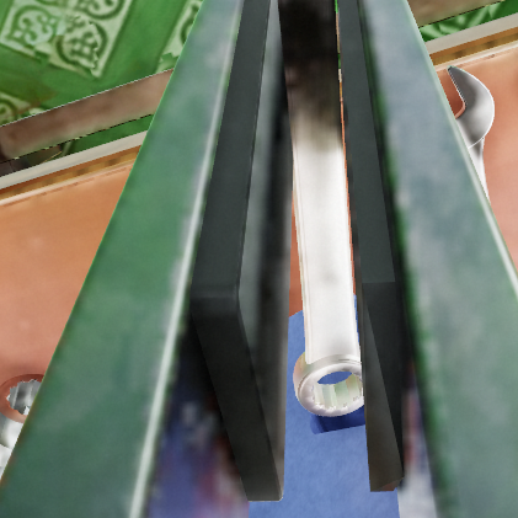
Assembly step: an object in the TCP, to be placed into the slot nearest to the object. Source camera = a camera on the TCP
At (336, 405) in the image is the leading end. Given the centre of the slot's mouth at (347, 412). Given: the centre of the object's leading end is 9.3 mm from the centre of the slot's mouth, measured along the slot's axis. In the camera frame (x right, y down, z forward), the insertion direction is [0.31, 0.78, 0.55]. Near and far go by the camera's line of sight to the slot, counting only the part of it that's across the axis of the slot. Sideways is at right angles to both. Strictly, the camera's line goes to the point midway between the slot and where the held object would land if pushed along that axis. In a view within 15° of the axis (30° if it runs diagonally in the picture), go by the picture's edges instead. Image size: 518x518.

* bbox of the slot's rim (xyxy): [309, 390, 386, 435]
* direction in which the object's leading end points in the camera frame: [0.09, 0.88, 0.47]
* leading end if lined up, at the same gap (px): (334, 387)
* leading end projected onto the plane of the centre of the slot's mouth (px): (349, 431)
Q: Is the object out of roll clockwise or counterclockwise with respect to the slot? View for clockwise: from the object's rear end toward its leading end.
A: counterclockwise
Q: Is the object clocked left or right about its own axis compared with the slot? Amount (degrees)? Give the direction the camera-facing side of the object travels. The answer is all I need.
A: right, 9 deg
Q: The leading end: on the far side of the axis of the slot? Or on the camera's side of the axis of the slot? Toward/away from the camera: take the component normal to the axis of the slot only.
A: camera's side
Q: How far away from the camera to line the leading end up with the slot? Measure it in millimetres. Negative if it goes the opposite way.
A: +3.9
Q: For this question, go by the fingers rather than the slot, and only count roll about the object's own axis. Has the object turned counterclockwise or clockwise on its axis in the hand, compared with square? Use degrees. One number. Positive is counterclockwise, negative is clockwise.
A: +10
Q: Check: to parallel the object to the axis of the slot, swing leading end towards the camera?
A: no
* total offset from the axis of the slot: 4.0 mm
